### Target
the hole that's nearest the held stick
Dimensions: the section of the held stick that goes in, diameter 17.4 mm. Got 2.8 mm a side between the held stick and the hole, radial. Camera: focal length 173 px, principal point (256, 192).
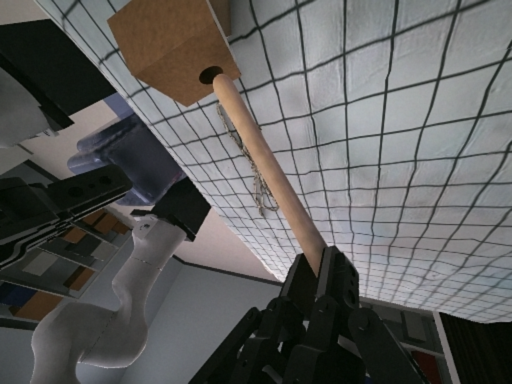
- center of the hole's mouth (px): (211, 75)
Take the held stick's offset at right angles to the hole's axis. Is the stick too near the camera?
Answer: Yes
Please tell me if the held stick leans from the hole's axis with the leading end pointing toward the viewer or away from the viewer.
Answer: away
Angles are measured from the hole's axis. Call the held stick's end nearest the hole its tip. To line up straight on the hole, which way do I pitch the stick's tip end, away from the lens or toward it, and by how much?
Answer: Toward the lens, 11°
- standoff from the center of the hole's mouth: 15 mm
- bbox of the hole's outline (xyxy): [199, 66, 223, 84]
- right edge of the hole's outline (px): (223, 70)
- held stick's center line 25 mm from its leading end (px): (233, 104)
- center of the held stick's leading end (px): (219, 80)
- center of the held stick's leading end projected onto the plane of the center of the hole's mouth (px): (212, 63)
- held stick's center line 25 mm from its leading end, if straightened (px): (232, 109)
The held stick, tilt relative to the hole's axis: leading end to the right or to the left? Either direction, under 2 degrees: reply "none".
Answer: left
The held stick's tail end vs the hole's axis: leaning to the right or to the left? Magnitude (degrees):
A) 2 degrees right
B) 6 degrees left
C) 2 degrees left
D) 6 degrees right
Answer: D
